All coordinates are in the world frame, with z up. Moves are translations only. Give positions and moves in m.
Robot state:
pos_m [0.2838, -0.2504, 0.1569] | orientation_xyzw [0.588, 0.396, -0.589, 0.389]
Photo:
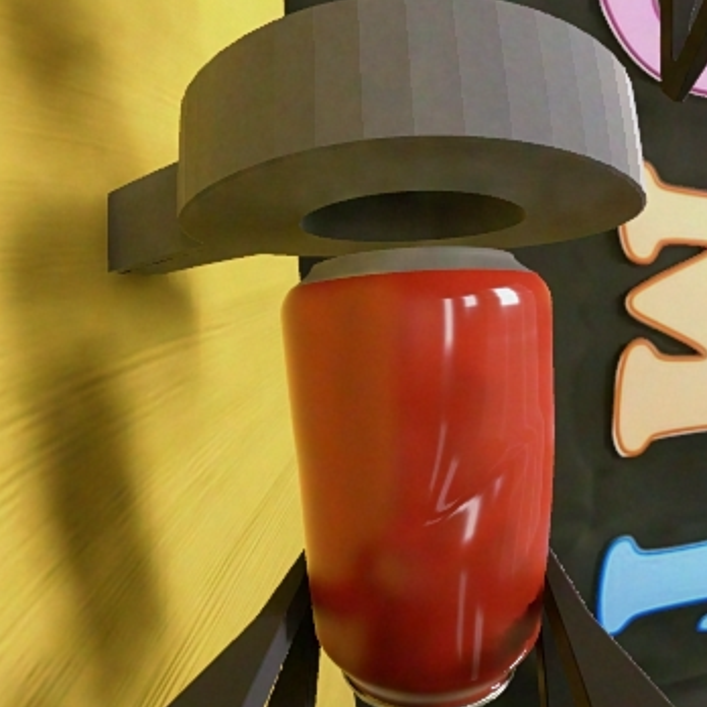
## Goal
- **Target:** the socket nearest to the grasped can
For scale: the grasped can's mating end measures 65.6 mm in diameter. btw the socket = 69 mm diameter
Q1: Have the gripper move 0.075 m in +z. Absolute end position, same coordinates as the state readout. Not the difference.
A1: [0.2838, -0.2504, 0.2319]
